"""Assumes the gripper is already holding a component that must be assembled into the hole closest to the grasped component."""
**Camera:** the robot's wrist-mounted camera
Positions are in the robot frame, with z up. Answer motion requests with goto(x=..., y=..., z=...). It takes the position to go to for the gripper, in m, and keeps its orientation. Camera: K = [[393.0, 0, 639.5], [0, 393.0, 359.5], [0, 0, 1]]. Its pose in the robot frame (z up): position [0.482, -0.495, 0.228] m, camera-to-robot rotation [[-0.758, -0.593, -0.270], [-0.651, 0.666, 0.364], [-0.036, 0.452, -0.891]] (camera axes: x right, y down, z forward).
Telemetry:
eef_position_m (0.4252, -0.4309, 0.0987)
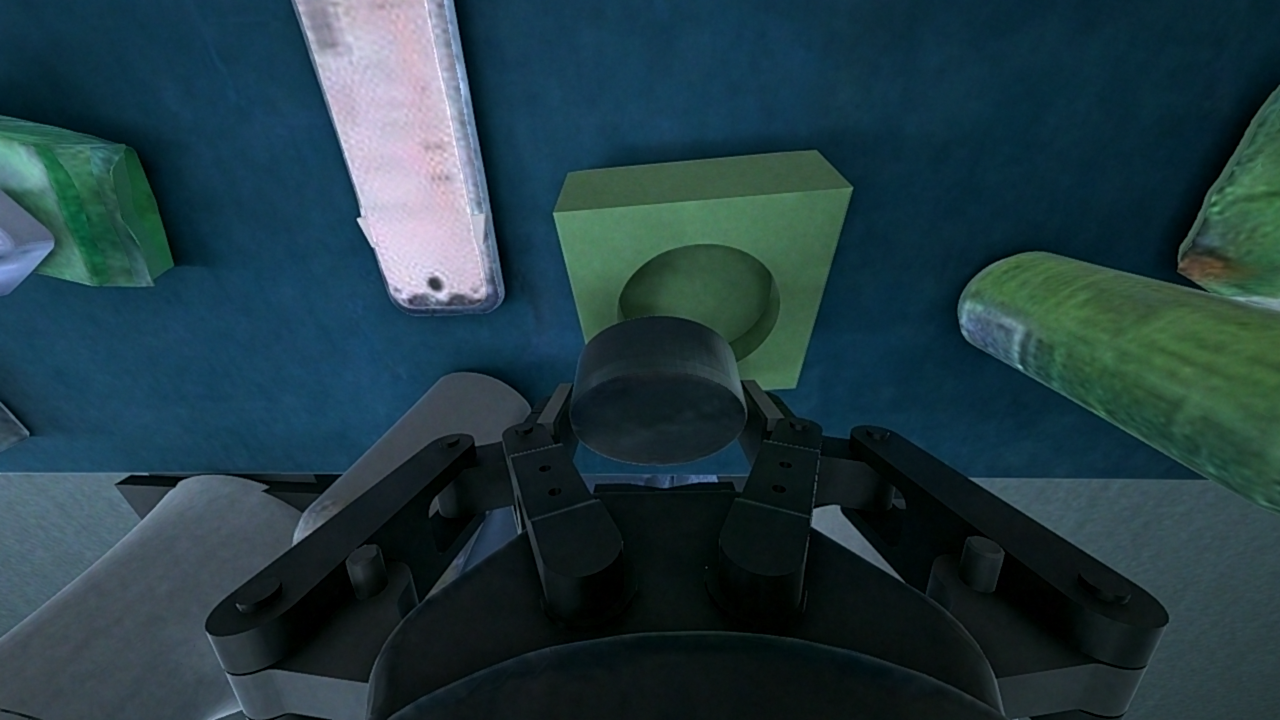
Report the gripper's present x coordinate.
0.4252

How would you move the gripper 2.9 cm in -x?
goto(x=0.3962, y=-0.4309, z=0.0987)
